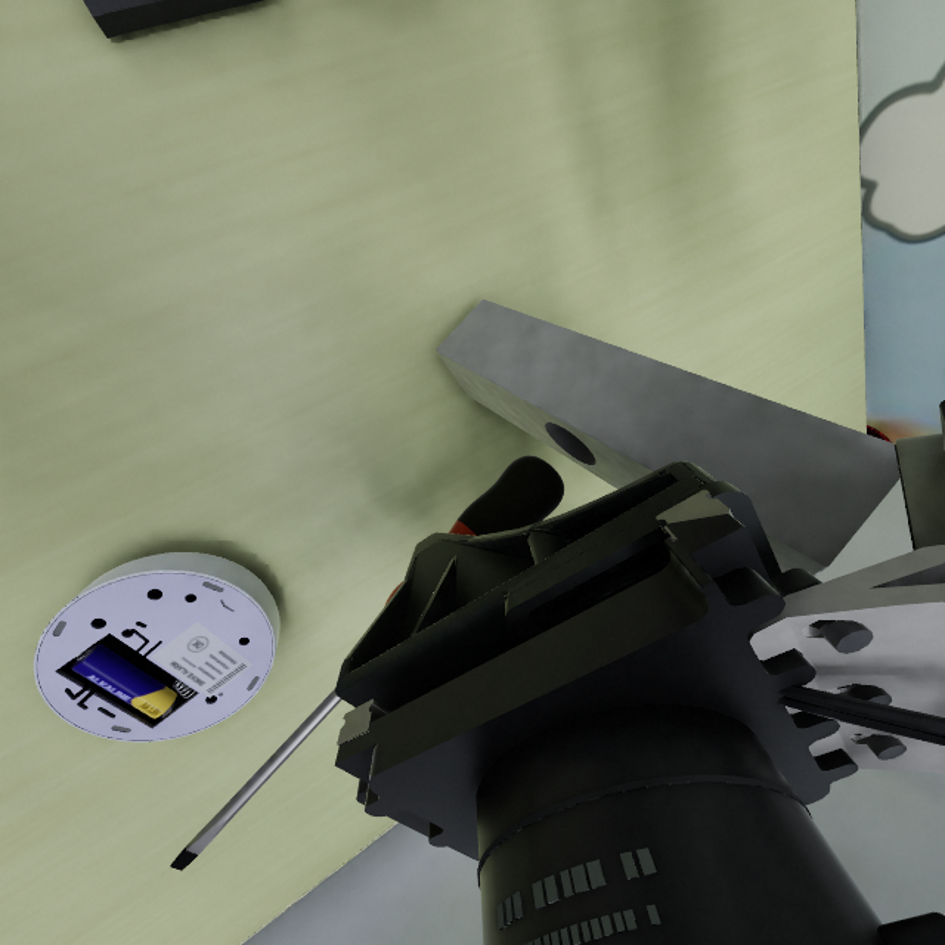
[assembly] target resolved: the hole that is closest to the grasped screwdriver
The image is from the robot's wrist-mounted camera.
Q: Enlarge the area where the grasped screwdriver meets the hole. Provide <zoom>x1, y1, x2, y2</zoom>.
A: <zoom>490, 410, 660, 580</zoom>
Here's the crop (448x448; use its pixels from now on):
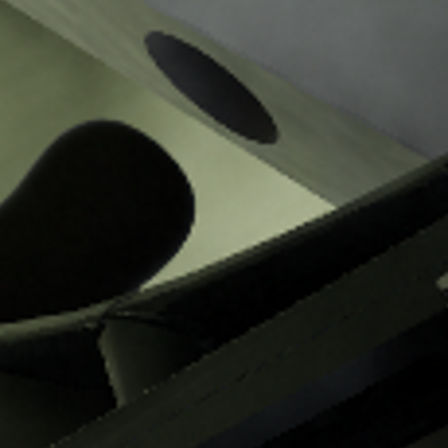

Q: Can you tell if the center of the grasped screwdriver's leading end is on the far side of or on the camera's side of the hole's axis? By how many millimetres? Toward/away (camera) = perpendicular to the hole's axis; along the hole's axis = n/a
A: Unclear from this view: somewhere between 5 mm to the camera's side and 6 mm to the far side. A closer look or another angle would help.

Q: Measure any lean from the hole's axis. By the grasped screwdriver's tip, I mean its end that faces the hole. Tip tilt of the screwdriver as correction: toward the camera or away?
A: As correction, the tip should be tilted 10° toward the camera.

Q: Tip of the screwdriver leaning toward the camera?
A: No
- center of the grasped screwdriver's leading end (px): (152, 156)
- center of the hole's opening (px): (209, 88)
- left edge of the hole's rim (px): (145, 35)
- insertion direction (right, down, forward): [0.67, -0.74, 0.06]

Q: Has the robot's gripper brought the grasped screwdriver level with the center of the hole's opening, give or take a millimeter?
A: no
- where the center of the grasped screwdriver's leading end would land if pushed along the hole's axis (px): (210, 89)
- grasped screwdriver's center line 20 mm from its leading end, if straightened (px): (79, 238)
